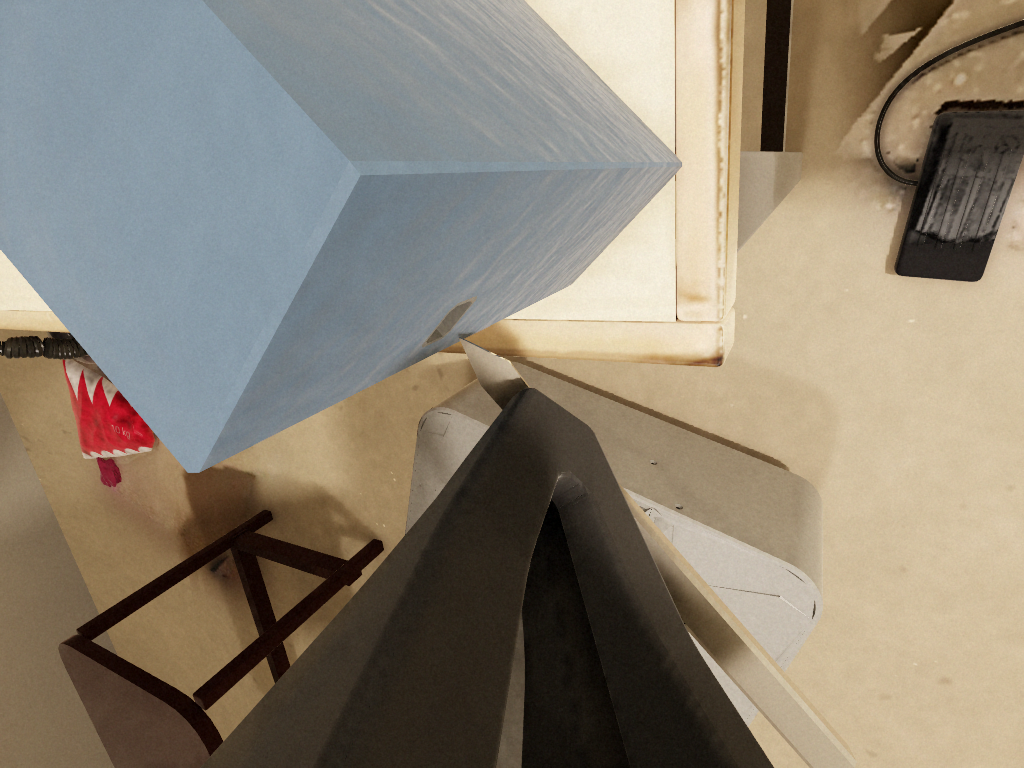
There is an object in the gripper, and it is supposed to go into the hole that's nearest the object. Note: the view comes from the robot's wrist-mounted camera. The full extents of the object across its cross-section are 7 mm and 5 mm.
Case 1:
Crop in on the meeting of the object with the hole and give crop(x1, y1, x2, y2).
crop(390, 260, 530, 400)
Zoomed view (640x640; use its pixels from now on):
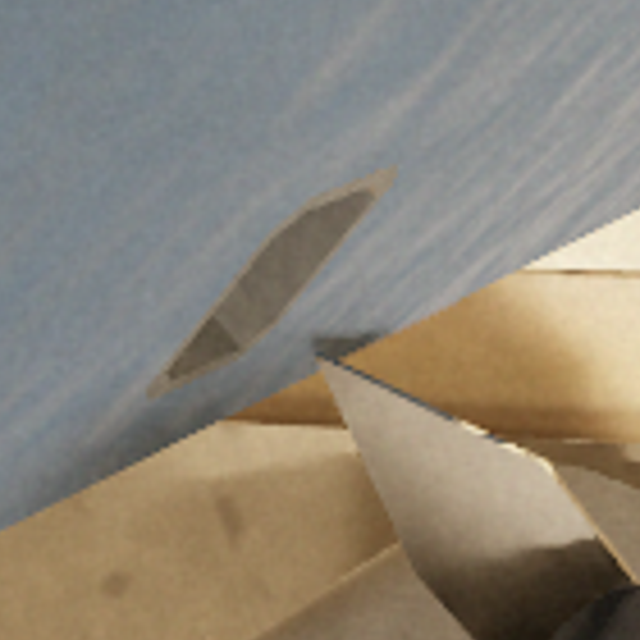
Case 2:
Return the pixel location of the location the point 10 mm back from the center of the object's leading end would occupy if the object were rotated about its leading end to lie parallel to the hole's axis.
[514, 566]
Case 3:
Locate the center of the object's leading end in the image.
[318, 351]
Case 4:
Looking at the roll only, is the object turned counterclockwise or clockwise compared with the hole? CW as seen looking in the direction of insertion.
Clockwise
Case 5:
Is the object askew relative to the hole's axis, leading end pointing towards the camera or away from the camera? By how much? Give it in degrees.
Towards, 10°
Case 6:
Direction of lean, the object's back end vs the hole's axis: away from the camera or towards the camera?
Away
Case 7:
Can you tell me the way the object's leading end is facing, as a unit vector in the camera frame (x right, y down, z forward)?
[-0.66, -0.75, -0.10]
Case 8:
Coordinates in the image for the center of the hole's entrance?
[271, 283]
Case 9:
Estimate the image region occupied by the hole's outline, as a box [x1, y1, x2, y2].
[151, 177, 391, 390]
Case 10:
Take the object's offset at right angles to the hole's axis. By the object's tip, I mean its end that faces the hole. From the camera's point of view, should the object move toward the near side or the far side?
Toward the near side.
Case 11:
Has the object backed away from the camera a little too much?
Yes
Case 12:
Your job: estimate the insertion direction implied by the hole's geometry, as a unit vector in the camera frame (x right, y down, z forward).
[-0.67, -0.74, 0.07]
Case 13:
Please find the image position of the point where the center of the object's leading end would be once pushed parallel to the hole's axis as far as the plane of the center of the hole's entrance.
[299, 329]
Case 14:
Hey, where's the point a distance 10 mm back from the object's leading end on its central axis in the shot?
[510, 569]
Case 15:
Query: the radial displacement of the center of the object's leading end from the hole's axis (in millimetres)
7.9 mm
